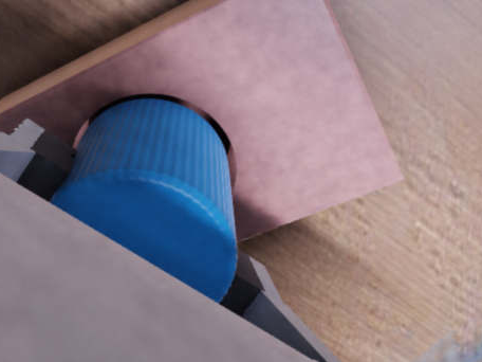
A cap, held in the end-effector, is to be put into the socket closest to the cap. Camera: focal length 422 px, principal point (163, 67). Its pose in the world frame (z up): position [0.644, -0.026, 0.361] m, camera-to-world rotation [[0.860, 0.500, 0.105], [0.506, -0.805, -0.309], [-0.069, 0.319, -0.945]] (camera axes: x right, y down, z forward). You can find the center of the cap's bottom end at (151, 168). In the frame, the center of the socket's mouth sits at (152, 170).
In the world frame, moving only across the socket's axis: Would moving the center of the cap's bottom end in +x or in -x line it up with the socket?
+x

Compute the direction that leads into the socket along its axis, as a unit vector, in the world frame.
[0.00, 0.00, -1.00]

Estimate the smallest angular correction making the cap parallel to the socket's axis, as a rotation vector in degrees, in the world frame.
[-1, 0, 0]

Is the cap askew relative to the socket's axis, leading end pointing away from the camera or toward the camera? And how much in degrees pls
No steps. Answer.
0°

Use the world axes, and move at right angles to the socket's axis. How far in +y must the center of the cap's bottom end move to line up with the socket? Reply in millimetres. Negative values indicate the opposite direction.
-1.6

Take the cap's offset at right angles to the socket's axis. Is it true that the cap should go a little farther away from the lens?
Yes

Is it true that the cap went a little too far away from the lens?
No
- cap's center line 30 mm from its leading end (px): (136, 248)
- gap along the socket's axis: 2.1 mm
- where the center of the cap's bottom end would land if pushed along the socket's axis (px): (152, 164)
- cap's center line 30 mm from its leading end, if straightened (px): (137, 247)
